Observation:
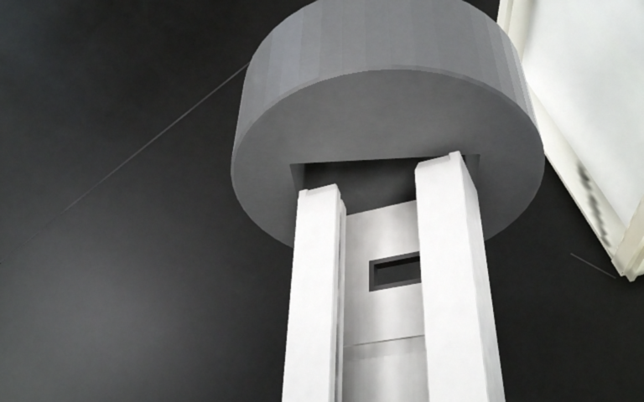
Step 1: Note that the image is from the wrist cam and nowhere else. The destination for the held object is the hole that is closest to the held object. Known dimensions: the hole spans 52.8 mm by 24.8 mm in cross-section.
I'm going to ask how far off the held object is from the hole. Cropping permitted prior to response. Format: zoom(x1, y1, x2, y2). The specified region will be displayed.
zoom(180, 62, 520, 402)
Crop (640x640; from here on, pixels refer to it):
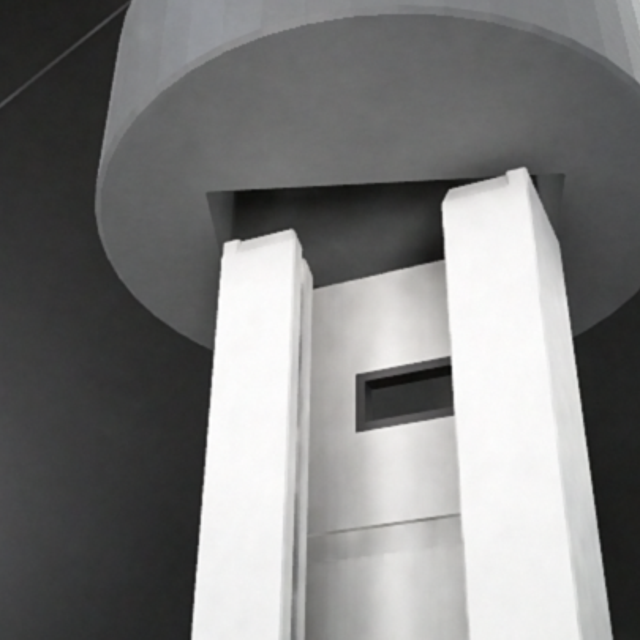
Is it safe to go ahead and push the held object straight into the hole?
Not yet. Roll the held object 19° clockwise, as seen from its tail end. Then slide it straight in.
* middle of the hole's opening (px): [384, 235]
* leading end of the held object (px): [389, 242]
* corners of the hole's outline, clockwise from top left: [205, 191], [565, 173], [551, 275], [228, 289]
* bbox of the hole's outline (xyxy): [205, 173, 565, 289]
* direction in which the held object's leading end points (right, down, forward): [0.04, -0.81, 0.58]
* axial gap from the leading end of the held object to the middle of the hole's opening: 1.4 mm
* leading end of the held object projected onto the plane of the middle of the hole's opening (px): [389, 235]
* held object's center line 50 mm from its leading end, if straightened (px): [403, 546]
